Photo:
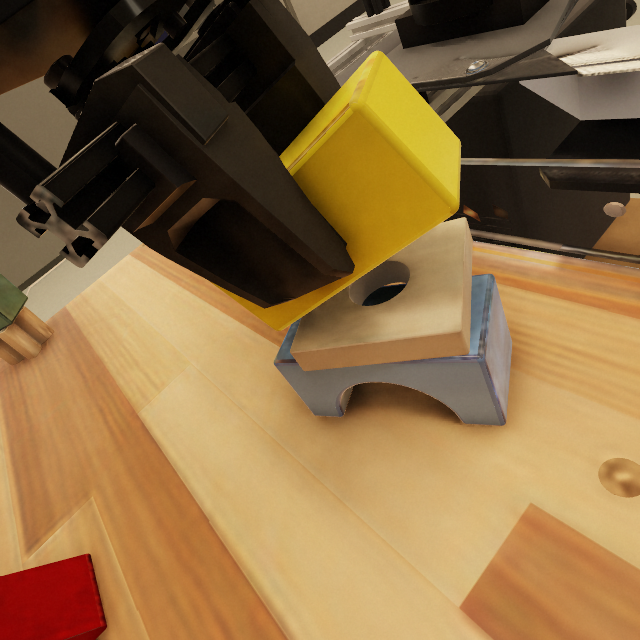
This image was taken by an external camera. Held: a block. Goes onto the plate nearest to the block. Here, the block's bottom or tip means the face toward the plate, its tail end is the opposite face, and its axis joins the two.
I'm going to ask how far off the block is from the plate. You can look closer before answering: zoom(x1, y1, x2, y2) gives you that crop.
zoom(170, 50, 560, 440)
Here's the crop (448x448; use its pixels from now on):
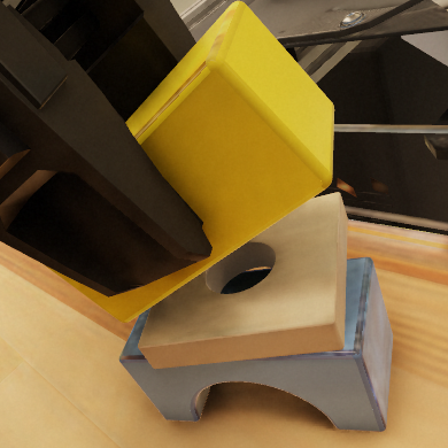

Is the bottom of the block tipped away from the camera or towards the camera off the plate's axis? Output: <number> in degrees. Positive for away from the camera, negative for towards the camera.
-10

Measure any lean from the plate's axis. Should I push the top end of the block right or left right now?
Right

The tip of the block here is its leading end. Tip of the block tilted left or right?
Right

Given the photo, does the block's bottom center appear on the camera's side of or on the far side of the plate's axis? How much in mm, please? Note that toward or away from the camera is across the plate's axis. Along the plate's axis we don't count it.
camera's side, 0.8 mm

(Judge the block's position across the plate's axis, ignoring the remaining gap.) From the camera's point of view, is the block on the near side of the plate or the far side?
The near side.

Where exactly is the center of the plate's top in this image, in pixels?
[240, 266]

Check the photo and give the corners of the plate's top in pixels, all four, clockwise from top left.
[176, 230], [340, 189], [337, 321], [134, 348]

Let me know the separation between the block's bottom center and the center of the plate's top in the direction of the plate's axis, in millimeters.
12.5 mm

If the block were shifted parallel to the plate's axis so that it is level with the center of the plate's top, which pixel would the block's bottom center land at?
[241, 268]

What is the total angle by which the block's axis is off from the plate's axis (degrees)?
23 deg
